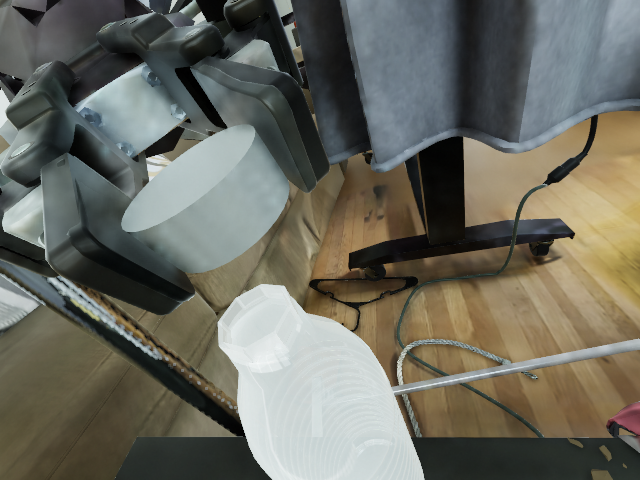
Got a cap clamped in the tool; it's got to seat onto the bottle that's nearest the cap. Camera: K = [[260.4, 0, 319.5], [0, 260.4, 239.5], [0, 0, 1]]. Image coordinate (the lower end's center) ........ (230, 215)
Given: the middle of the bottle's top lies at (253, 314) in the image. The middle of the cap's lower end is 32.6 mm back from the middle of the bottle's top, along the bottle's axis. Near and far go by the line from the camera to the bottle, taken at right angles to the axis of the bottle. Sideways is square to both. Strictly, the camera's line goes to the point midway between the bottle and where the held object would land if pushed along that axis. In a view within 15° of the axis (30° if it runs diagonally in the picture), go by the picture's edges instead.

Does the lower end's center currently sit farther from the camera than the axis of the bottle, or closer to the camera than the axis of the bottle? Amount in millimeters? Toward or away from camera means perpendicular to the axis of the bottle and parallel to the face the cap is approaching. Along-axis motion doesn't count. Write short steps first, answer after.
Lower end at (230, 215), bottle at (253, 314)
Gap along the axis ≈ 32.6 mm
Pushed straight on, it lands at (288, 308)
Its miss has a component of 16.7 px closer to the camera
Scale that way ≈ 2.29 px/mm
Offset = 16.7 / 2.29 = 7.3 mm
Final answer: 7.3 mm closer
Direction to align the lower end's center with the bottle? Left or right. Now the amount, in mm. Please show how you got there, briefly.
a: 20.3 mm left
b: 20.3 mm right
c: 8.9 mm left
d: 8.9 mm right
Lower end at (230, 215), bottle at (253, 314)
Gap along the axis ≈ 32.6 mm
Pushed straight on, it lands at (288, 308)
Its miss has a component of 31.8 px right
Scale that way ≈ 3.58 px/mm
Offset = 31.8 / 3.58 = 8.9 mm
Final answer: c
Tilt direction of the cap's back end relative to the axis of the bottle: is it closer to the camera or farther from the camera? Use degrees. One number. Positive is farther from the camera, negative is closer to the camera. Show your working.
If it were straight, the cap would be seen about 70° from end-on
It's seen about 65° from end-on
Its back end leans 70 - 65 = 5° closer to the camera, so its lower end points farther from the camera
Final answer: -5
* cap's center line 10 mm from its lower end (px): (196, 179)
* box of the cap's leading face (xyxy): [174, 170, 289, 273]
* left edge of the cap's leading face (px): (174, 262)
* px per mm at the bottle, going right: 3.6
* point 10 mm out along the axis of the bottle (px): (237, 291)
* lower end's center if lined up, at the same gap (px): (187, 227)
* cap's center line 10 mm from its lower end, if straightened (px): (203, 173)
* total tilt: 12°
